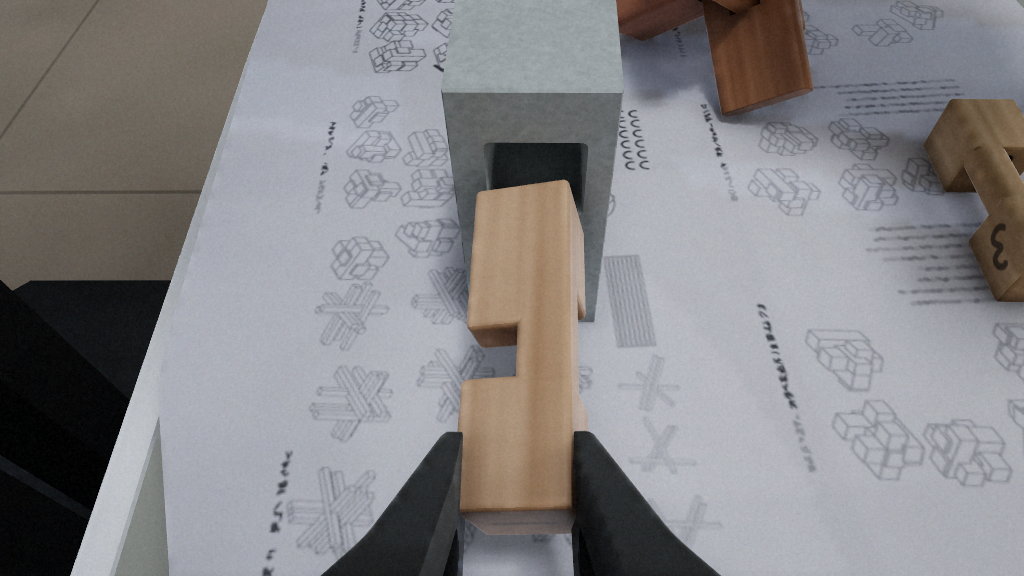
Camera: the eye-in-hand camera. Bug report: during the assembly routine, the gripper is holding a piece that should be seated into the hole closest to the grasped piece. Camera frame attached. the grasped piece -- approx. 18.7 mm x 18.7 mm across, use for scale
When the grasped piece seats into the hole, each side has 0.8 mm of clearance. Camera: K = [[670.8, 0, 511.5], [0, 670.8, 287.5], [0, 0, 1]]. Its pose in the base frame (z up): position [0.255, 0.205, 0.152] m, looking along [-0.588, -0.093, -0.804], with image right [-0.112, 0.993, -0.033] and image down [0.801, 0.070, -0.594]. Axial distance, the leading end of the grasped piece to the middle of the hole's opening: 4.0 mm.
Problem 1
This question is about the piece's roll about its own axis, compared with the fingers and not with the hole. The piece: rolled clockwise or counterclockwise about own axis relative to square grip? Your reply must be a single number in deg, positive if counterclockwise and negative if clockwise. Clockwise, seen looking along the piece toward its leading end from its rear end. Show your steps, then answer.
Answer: Across its leading end, its midline runs from (488, 217) to (576, 206)
Square in the fingers, that would run from (486, 210) to (577, 213)
So it's rolled about 14° counterclockwise
Final answer: 14
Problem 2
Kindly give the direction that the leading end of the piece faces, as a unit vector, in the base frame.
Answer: [-0.99, -0.07, 0.09]
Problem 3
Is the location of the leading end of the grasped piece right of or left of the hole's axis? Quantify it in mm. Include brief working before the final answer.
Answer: Leading end at (532, 212), hole at (535, 181)
Gap along the axis ≈ 4.0 mm
Pushed straight in, it lands at (532, 197)
Its miss has a component of 2.6 px left
Scale that way ≈ 4.84 px/mm
Offset = 2.6 / 4.84 = 0.5 mm
Final answer: 0.5 mm left
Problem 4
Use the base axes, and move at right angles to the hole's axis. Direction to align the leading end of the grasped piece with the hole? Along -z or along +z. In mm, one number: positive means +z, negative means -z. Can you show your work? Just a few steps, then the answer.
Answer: Move right ≈ 0.5 mm, along [-0.07, 1.00, -0.03]
Move farther from the camera ≈ -4.9 mm, along [0.00, -0.03, -1.00]
z: 0.5 × -0.03 + -4.9 × -1.0 = 4.9 mm
Final answer: 4.9
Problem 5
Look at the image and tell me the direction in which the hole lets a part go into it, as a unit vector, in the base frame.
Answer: [-1.00, -0.07, 0.00]
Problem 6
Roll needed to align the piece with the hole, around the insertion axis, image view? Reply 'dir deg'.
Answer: cw 13
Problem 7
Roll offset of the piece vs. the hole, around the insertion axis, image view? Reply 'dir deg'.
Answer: ccw 13
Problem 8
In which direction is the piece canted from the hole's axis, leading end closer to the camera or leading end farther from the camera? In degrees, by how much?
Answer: 5 degrees closer
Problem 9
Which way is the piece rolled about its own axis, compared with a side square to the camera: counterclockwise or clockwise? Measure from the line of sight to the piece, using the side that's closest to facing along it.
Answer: counterclockwise
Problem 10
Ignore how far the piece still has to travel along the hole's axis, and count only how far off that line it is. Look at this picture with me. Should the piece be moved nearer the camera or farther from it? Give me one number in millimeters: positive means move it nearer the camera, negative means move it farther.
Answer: +4.9 mm
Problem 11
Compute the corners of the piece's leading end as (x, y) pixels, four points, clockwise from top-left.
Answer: (475, 189), (568, 176), (584, 232), (500, 242)
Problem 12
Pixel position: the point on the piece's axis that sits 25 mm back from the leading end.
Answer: (529, 318)
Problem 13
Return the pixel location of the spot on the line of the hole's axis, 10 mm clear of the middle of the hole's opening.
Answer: (534, 217)
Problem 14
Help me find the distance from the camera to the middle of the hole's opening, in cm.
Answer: 13.9 cm
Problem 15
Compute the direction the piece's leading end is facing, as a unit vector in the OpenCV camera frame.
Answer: [0.04, -0.85, 0.52]
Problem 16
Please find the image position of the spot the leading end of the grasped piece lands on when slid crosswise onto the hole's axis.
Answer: (535, 195)
